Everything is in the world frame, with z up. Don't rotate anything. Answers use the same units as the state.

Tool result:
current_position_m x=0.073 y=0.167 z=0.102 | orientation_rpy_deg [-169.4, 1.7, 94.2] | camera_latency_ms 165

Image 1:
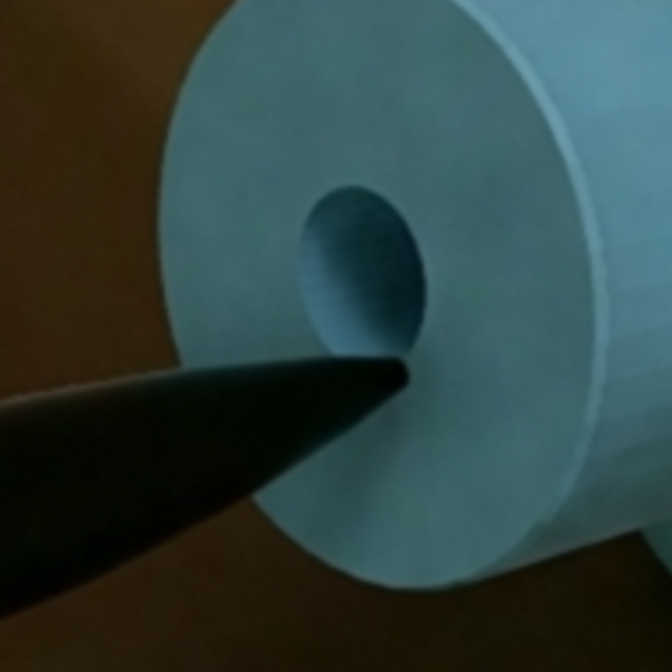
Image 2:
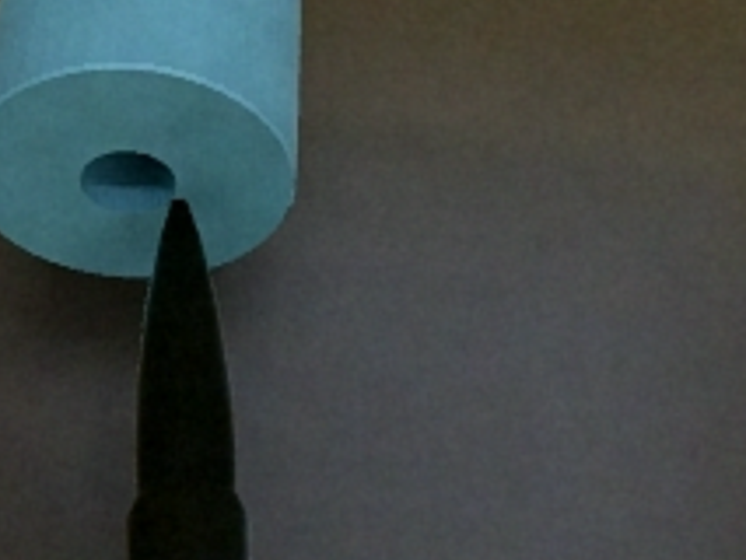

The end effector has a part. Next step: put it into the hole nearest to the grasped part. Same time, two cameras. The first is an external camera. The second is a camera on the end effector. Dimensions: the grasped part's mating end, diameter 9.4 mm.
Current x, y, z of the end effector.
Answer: x=0.073 y=0.167 z=0.102
